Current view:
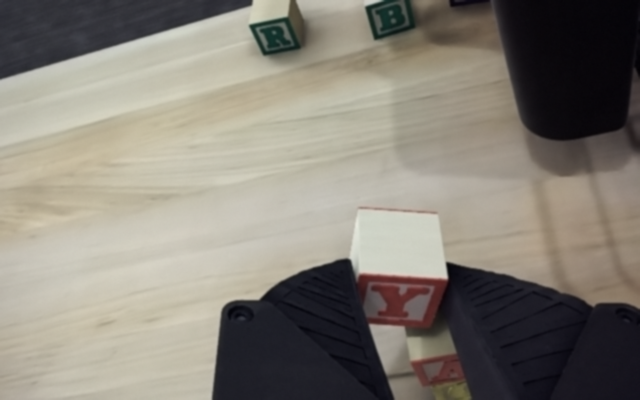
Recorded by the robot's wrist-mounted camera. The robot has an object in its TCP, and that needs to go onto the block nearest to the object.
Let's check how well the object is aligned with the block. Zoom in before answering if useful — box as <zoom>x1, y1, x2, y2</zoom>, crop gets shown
<zoom>220, 80, 540, 400</zoom>
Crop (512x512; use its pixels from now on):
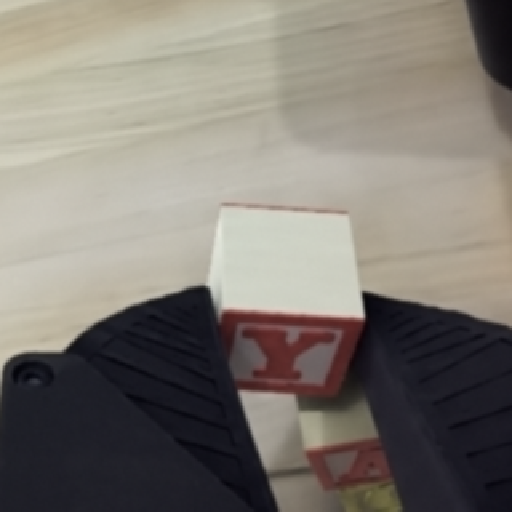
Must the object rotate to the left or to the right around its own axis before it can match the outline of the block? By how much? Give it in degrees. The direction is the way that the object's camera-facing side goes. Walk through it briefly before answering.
Across its leading end, its midline runs from (206, 333) to (330, 341)
Matched to the block, that would run from (207, 337) to (329, 337)
So it's rolled about 4° to the left
Answer: 4° right
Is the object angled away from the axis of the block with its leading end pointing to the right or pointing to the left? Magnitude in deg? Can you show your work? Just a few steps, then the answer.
Leading end at (268, 337)
20 mm back along its center line: (282, 285)
If it were straight, that would be at (250, 298)
The difference has a component of 34.6 px to the right
At about 4.58 px/mm, that's 34.6 / 4.58 = 7.6 mm
Its top leans asin(7.6 / 20) = 22° that way, so its leading end points to the left
Answer: 22° left
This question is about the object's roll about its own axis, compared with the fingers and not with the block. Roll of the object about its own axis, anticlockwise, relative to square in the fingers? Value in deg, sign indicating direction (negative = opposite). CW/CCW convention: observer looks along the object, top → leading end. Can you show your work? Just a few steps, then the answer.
Across its leading end, its midline runs from (206, 333) to (330, 341)
Square in the fingers, that would run from (207, 337) to (329, 337)
So it's rolled about 4° clockwise
Answer: -4
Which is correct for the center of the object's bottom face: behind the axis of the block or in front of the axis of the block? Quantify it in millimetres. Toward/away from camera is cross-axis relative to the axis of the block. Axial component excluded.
12.2 mm behind
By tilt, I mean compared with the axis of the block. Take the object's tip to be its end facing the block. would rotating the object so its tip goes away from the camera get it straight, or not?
yes
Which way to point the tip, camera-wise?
Away from the camera.
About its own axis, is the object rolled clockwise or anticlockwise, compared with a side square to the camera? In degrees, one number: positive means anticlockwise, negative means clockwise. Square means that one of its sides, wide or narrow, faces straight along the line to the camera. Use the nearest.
+15
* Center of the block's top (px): (355, 381)
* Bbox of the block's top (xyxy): [285, 313, 433, 453]
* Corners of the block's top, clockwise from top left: (285, 335), (405, 313), (433, 432), (303, 453)
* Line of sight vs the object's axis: 36°
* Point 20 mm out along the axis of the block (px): (344, 346)
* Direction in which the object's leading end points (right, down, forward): [-0.07, 0.69, 0.72]
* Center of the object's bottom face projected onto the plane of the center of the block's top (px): (279, 360)
